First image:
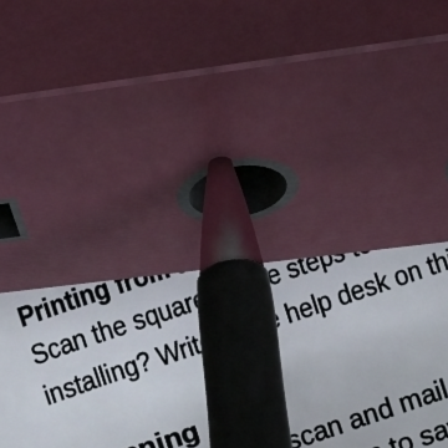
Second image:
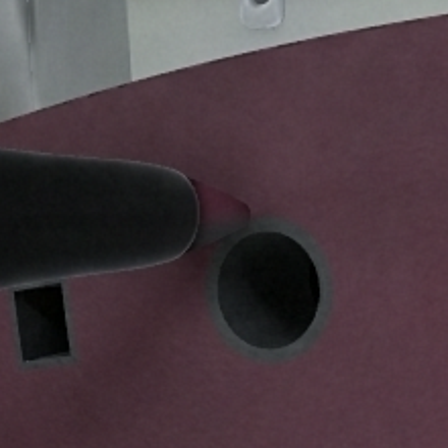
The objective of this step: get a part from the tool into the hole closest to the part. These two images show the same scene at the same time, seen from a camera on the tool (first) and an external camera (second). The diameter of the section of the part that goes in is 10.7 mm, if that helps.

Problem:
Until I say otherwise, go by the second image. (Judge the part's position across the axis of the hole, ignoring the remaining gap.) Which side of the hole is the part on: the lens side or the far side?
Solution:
the far side
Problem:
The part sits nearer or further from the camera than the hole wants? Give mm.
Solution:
Further, 3 mm.
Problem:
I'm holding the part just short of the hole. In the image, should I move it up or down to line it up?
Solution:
down
